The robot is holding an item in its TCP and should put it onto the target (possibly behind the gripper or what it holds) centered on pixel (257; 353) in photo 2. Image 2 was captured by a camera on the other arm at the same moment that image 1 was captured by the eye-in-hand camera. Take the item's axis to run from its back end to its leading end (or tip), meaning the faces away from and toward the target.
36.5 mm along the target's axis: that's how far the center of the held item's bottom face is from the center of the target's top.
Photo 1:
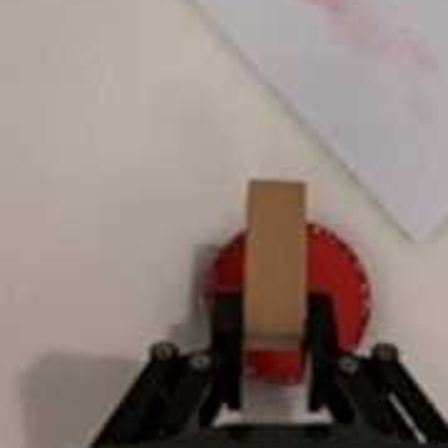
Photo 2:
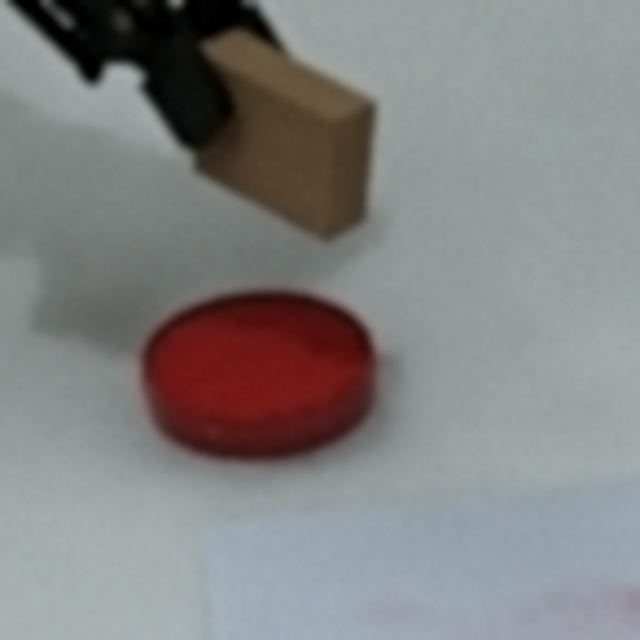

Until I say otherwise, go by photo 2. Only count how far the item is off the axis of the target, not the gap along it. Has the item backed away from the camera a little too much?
Yes

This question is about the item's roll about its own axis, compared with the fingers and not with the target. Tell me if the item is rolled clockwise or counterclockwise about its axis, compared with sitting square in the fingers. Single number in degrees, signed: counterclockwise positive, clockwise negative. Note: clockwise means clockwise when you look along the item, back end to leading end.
-1

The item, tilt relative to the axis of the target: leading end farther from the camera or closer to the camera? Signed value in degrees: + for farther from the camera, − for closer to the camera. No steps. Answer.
+1

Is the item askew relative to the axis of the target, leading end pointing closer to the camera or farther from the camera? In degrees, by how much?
farther, 1 degree
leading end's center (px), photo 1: [271, 280]
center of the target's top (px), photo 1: [290, 300]
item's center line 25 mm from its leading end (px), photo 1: [275, 258]
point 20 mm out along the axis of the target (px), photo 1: [300, 295]
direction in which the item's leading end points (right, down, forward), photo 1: [-0.09, 0.48, 0.87]
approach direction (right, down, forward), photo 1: [-0.18, 0.35, 0.92]
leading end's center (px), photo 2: [279, 196]
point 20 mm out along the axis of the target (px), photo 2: [248, 279]
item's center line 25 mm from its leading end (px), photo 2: [285, 93]
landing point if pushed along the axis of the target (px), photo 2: [293, 334]
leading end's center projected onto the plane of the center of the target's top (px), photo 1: [257, 292]

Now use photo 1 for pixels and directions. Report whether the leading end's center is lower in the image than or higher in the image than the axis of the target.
higher

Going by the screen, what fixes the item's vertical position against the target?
Bring it lower
